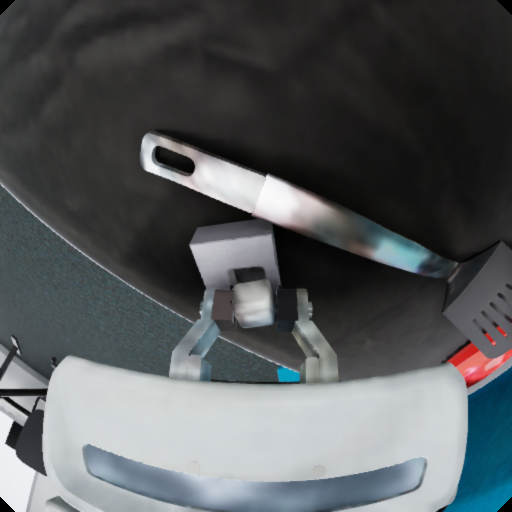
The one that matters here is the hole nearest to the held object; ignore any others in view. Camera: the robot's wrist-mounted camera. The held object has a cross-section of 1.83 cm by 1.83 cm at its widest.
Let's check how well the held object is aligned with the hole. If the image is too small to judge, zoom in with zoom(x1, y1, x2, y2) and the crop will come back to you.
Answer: zoom(200, 240, 300, 340)
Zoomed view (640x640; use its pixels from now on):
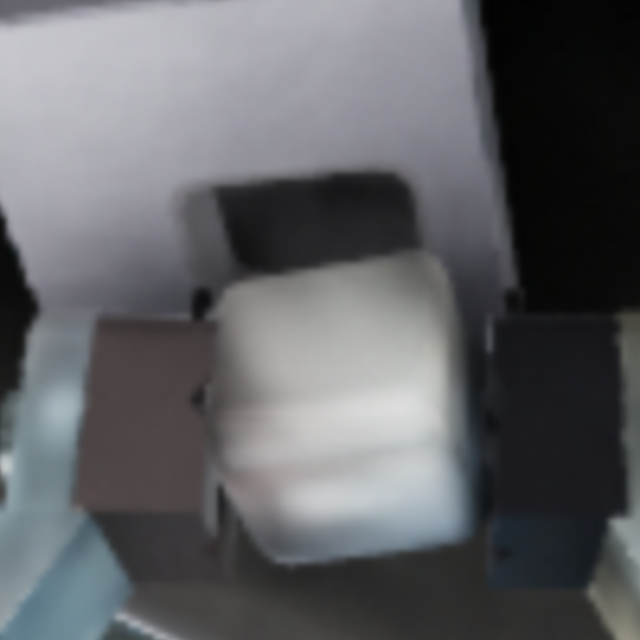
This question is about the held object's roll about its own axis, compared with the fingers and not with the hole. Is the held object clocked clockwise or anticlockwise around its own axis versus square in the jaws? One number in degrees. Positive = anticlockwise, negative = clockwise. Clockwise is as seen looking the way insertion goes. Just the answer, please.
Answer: 14
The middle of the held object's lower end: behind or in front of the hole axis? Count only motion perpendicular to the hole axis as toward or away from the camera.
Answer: behind
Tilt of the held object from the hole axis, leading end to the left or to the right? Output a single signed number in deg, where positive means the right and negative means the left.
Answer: -1
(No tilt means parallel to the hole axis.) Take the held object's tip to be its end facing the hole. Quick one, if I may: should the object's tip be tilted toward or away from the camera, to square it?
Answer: Away
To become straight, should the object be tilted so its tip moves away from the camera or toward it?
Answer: It should be tilted so its tip moves away from the camera.
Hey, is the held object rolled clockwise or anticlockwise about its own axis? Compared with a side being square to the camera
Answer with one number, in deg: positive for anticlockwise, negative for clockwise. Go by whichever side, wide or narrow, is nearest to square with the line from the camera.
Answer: 18
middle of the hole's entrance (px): [310, 266]
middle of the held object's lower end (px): [355, 323]
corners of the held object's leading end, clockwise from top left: [218, 271], [436, 233], [484, 370], [283, 401]
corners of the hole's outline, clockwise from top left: [173, 190], [407, 166], [439, 337], [224, 356]
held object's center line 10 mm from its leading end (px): [350, 418]
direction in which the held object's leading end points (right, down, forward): [0.03, -0.64, 0.77]
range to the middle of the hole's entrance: 12.8 cm
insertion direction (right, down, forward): [0.04, -0.59, 0.81]
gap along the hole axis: 4.3 mm
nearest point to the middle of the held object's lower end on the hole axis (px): [307, 302]
